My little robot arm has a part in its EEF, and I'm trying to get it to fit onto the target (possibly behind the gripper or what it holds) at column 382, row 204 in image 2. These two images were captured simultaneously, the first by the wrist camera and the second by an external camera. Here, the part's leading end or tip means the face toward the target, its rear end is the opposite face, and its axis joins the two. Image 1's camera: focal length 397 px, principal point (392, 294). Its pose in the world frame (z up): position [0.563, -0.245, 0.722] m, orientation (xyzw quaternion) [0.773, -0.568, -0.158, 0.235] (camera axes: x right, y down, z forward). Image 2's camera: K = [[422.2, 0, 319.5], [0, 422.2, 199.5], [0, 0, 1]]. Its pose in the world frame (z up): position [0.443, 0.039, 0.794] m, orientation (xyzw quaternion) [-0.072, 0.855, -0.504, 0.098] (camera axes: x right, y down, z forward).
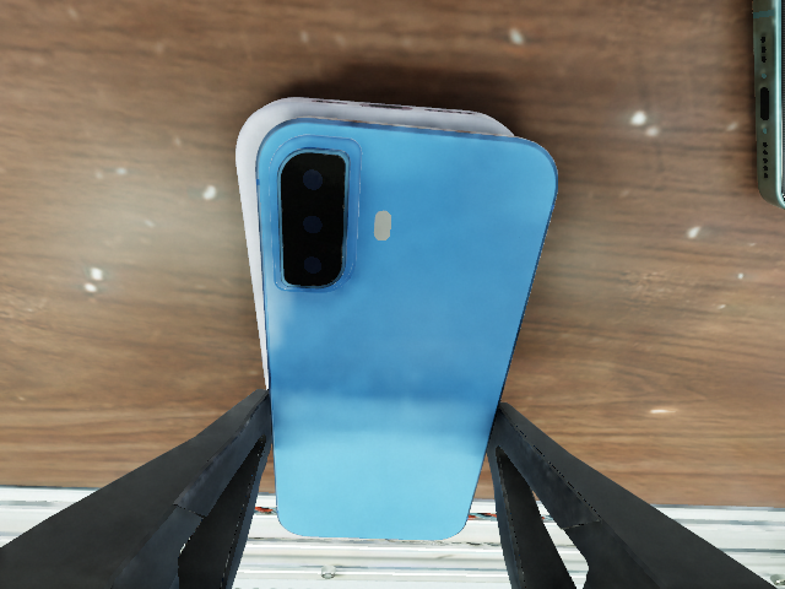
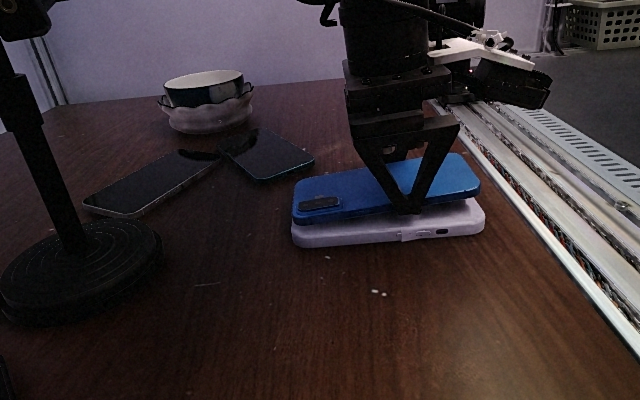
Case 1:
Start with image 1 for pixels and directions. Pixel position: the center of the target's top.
(371, 353)

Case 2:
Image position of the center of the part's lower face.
(387, 374)

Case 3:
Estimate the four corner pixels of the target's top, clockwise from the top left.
(225, 99), (540, 123), (446, 484), (277, 480)

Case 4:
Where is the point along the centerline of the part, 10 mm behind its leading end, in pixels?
(387, 396)

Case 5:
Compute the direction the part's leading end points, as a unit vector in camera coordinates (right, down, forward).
[-0.02, -0.45, 0.89]

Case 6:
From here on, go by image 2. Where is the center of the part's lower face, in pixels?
(381, 191)

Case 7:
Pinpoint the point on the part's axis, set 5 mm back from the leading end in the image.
(380, 185)

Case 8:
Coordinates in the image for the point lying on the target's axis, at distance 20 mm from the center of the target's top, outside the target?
(382, 183)

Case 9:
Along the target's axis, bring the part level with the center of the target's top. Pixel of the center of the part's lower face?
(381, 202)

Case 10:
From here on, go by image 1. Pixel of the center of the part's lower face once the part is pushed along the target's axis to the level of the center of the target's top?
(386, 353)

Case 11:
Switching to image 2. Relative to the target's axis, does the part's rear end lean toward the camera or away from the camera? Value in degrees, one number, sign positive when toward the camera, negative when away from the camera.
1.0

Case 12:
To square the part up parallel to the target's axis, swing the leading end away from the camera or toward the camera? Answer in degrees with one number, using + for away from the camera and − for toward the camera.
-1.0

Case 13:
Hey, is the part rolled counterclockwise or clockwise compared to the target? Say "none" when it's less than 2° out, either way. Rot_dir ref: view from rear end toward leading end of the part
none

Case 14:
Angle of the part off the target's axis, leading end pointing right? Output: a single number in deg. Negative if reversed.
6.0

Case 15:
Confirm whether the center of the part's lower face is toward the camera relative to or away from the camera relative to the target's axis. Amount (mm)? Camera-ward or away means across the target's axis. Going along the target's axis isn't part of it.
5.1 mm away

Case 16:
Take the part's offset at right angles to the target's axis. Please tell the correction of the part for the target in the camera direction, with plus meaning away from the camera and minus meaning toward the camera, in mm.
-5.1 mm
